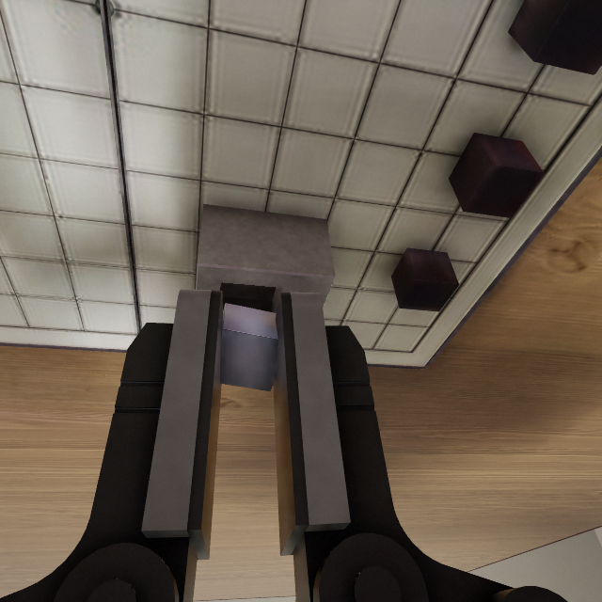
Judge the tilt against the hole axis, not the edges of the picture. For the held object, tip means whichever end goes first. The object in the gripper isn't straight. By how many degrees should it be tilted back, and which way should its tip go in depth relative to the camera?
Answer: 27°, tip toward the camera

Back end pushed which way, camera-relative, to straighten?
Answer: Away from the camera.

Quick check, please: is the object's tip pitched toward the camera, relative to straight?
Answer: No

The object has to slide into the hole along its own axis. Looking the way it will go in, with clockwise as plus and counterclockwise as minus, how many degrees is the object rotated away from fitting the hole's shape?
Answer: +6°

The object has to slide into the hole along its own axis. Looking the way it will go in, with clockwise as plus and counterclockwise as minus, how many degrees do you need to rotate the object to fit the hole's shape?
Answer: -6°

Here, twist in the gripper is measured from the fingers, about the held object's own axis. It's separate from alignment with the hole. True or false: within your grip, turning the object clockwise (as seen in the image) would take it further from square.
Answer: True
